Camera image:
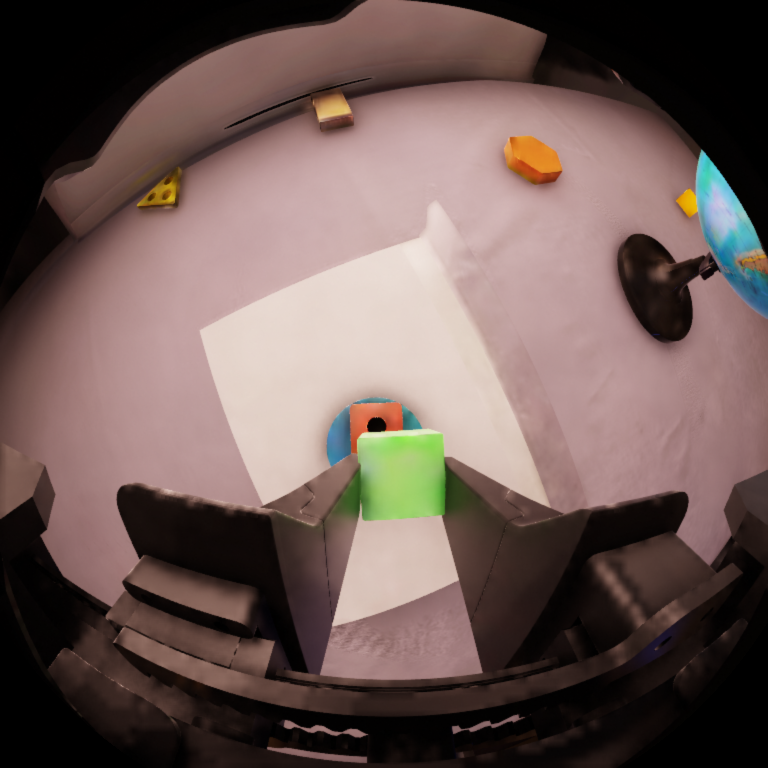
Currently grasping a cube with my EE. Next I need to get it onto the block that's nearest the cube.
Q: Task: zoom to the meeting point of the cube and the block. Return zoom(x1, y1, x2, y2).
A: zoom(300, 380, 520, 600)
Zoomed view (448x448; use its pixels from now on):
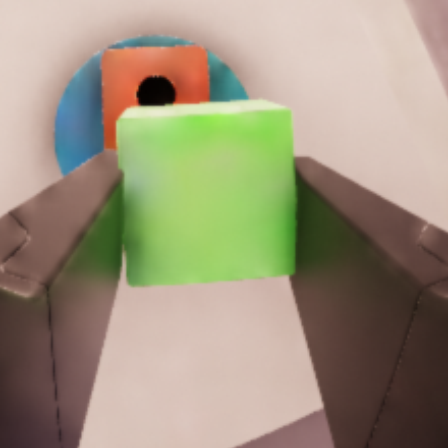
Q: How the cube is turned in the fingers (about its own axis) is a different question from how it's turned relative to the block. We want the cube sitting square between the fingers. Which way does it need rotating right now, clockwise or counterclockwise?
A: It needs rotating clockwise, by 5.8°.
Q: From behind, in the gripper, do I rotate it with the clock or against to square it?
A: with
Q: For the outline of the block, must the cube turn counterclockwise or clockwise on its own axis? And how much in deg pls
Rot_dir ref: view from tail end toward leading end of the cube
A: clockwise, 1.0 deg
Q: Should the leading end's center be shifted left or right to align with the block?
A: left
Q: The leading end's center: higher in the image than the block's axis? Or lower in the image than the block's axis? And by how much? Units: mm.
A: lower, 4.4 mm
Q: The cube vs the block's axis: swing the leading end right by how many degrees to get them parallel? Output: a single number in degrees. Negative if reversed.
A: -0.5
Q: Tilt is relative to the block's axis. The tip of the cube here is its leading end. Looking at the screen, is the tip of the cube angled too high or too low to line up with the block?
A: Too high
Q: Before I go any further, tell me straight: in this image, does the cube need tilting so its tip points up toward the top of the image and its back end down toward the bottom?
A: No
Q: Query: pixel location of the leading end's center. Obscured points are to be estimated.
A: (199, 172)
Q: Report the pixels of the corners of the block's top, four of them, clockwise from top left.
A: (99, 48), (207, 44), (215, 223), (107, 227)
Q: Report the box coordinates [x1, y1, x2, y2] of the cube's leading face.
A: [125, 98, 270, 242]
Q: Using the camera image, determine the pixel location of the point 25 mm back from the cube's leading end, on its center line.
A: (208, 198)
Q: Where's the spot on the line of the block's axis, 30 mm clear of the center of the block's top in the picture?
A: (157, 150)
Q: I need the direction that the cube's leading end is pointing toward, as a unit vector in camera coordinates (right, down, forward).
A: [-0.01, 0.09, 1.00]
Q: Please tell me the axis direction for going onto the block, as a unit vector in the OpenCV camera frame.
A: [-0.02, 0.12, 0.99]
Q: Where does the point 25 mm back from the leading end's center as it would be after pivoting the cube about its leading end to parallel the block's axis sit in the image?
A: (209, 194)
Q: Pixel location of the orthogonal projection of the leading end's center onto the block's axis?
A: (157, 150)
